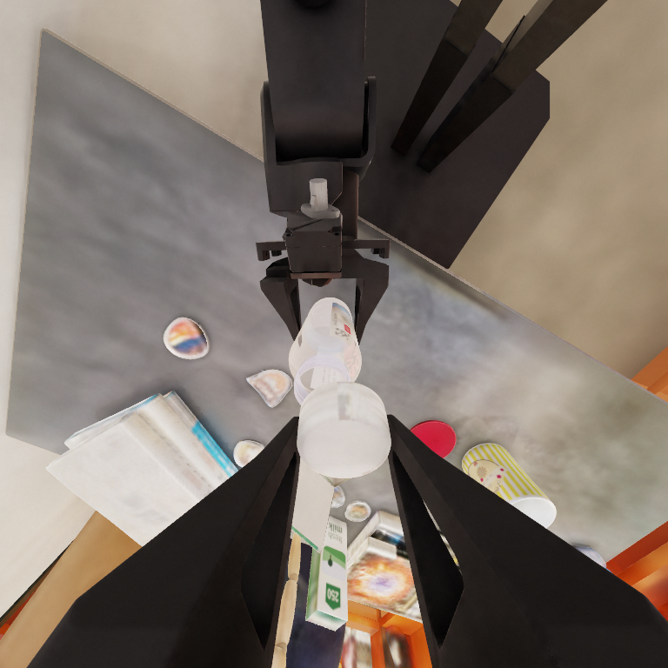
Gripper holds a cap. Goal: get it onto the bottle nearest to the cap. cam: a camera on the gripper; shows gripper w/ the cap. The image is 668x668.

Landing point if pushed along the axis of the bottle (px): [341, 385]

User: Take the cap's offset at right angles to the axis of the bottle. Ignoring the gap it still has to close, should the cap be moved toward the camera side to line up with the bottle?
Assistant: No

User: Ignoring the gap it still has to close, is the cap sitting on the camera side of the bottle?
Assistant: Yes

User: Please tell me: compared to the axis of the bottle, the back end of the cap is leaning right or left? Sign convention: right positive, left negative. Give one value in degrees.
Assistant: 0.8

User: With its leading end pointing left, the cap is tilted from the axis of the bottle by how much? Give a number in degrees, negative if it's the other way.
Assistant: 0.8

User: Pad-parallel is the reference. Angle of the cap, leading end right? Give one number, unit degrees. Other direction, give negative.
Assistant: -0.1

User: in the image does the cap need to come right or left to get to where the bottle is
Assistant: left

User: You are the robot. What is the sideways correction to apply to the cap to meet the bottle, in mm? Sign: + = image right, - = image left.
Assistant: -11.9 mm
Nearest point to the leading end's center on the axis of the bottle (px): [318, 420]
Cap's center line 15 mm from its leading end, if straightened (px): [343, 436]

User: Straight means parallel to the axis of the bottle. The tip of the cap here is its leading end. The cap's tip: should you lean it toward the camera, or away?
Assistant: away
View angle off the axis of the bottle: 32.5 degrees
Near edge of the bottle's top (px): [322, 365]
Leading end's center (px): [342, 414]
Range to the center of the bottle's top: 14.3 cm
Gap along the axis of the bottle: 26.8 mm
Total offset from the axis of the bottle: 12.5 mm
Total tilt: 6.7 degrees
